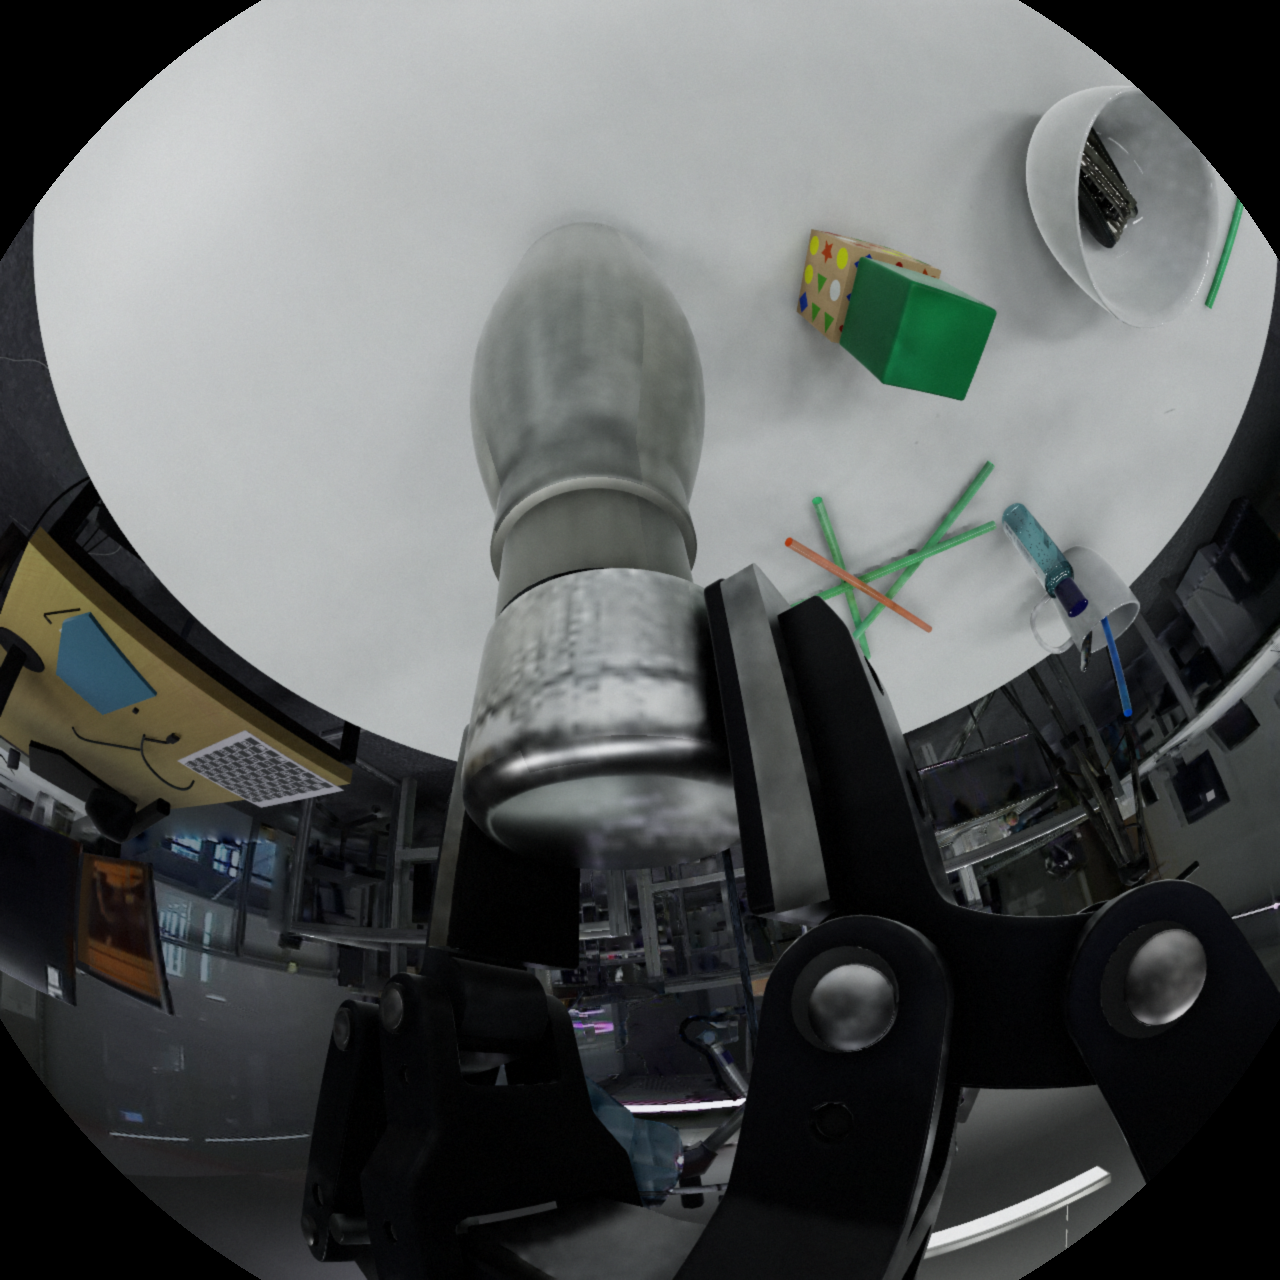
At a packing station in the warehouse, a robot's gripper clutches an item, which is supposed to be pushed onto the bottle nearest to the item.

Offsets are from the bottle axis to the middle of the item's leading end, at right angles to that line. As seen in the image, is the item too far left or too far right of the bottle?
Too far right
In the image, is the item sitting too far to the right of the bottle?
Yes
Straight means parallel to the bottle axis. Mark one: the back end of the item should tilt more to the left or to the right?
right
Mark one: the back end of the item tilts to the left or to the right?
left
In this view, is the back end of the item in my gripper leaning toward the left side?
Yes
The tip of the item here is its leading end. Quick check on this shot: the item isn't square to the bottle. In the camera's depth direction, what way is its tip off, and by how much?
Away from the camera, 4°
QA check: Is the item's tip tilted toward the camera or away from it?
The tip is tilted 4° away from the camera.
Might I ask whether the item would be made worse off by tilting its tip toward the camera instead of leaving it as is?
No
